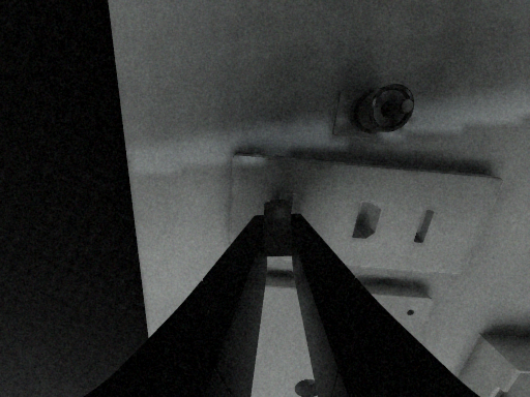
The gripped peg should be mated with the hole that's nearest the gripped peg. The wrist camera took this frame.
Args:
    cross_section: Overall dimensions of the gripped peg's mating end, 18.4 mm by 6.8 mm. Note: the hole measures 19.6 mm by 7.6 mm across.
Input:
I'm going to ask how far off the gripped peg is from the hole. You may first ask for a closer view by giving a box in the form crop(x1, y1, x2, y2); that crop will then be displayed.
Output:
crop(230, 180, 340, 290)
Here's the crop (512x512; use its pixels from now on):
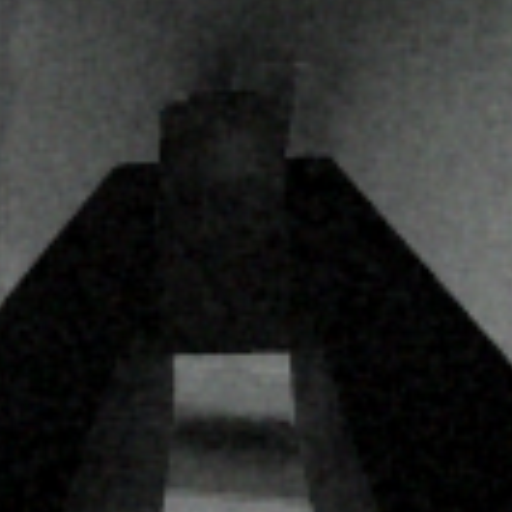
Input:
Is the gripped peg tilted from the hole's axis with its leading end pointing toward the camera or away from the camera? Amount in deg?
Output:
Away, 6°
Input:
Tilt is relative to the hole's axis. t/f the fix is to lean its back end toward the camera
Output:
false
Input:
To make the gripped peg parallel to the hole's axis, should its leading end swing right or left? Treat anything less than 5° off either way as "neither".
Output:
neither
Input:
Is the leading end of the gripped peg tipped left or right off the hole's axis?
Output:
Right
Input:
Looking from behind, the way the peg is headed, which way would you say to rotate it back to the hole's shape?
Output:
Clockwise.
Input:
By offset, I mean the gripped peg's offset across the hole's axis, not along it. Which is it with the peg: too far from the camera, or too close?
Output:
Too far from the camera, 1.5 mm.
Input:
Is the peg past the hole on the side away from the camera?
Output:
Yes
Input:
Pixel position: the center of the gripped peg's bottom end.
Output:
[228, 182]
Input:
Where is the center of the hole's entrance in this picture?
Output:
[264, 157]
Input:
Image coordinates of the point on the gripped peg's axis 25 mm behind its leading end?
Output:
[224, 289]
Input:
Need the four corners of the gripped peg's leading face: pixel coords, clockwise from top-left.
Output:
[187, 93], [258, 89], [267, 268], [199, 270]
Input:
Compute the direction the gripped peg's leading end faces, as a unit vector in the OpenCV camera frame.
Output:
[0.07, -0.21, 0.97]
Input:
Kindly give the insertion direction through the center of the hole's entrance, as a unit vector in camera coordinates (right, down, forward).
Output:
[0.01, -0.31, 0.95]
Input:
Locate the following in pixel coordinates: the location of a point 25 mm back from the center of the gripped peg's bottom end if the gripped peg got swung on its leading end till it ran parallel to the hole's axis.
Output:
[245, 319]
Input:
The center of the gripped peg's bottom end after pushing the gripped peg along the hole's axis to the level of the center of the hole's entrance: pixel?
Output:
[227, 177]
